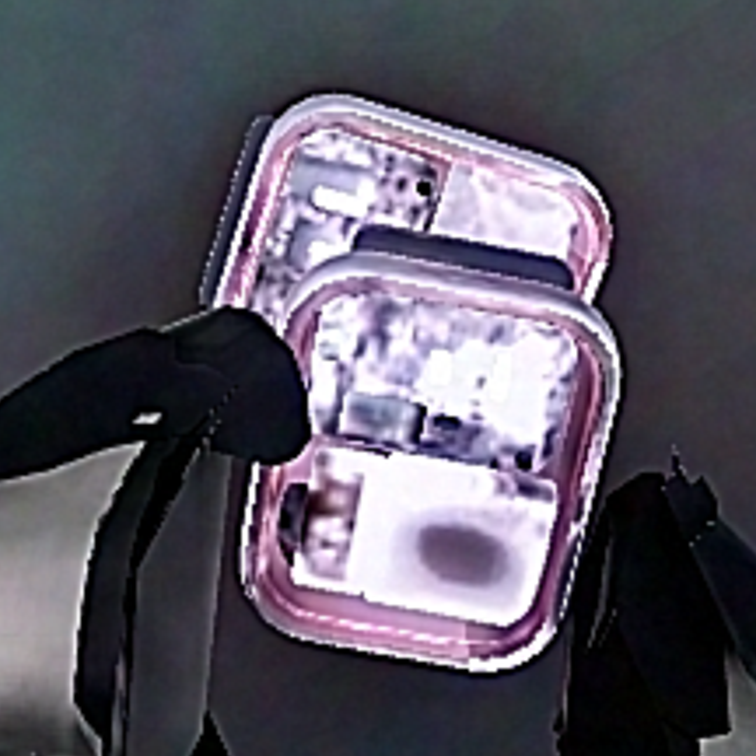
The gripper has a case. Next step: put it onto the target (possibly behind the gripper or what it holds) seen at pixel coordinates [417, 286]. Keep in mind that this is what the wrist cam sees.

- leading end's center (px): (425, 428)
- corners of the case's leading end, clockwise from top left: (325, 210), (605, 263), (517, 628), (259, 582)
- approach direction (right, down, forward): [-0.12, -0.20, 0.97]
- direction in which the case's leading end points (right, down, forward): [0.02, -0.21, 0.98]
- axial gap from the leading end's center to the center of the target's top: 4 mm
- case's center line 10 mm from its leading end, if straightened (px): (438, 470)
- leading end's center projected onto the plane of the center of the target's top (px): (421, 414)
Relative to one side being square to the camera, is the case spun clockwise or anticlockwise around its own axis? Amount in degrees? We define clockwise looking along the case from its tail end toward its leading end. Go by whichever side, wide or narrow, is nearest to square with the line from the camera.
clockwise, 10.3°
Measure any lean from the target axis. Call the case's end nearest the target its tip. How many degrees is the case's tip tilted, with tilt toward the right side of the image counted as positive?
7.8°
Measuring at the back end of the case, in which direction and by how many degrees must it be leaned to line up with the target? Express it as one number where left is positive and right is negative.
-7.8°
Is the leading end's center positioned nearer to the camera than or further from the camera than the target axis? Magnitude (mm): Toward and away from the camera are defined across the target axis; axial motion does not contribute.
further, 16 mm
